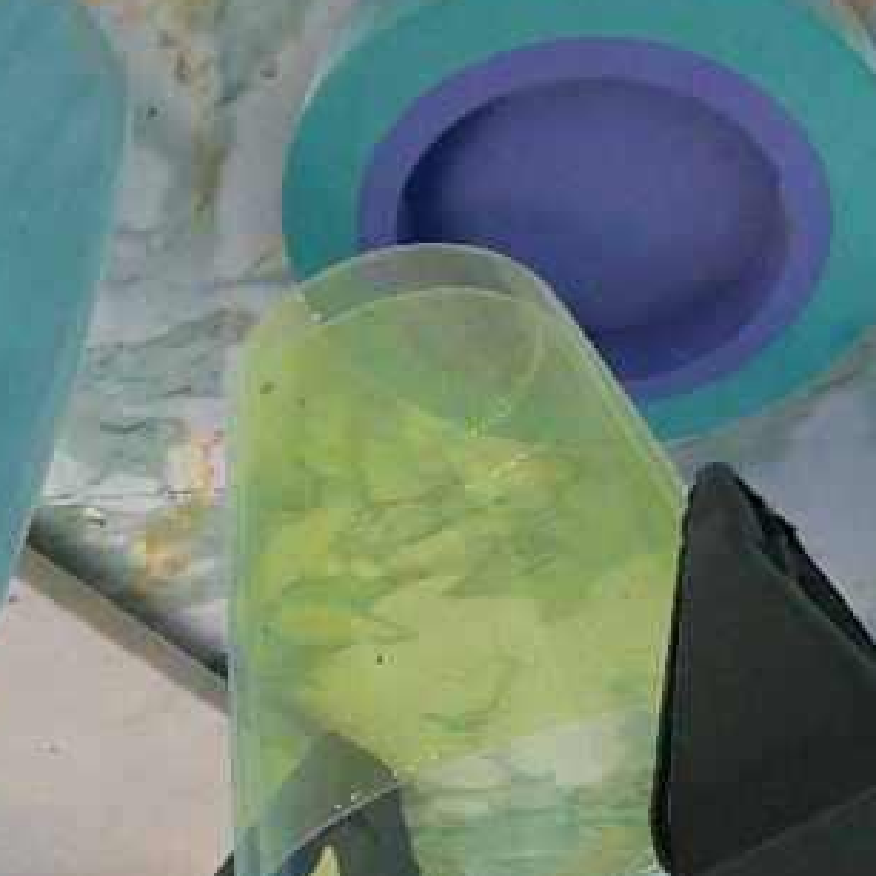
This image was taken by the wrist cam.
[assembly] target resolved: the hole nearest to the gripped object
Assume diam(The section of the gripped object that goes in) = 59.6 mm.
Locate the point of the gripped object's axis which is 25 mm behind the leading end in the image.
[436, 482]
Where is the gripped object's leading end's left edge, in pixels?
[232, 390]
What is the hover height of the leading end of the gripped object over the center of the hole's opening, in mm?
9.3
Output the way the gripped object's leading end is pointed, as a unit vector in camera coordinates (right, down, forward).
[-0.27, -0.72, 0.64]
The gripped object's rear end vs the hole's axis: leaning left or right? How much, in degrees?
20° right
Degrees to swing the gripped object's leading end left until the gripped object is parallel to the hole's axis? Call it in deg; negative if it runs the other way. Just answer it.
-20
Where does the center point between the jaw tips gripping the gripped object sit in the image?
[530, 644]
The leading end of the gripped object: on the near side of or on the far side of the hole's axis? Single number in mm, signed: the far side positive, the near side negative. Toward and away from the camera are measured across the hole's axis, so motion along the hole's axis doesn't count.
19.6
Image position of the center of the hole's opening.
[589, 248]
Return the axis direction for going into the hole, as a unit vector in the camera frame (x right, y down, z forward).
[0.07, -0.68, 0.73]
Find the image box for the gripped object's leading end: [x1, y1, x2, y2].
[232, 237, 554, 461]
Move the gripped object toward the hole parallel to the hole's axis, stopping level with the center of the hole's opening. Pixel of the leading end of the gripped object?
[404, 322]
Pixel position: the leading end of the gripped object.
[398, 360]
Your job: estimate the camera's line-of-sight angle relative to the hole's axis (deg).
39
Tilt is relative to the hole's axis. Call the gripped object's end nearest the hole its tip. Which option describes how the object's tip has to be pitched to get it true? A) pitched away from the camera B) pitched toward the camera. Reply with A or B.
A
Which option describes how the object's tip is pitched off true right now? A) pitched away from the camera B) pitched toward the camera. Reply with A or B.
B
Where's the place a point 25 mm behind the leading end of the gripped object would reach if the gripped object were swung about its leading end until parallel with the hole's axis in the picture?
[378, 478]
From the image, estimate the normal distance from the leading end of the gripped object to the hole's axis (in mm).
35.2
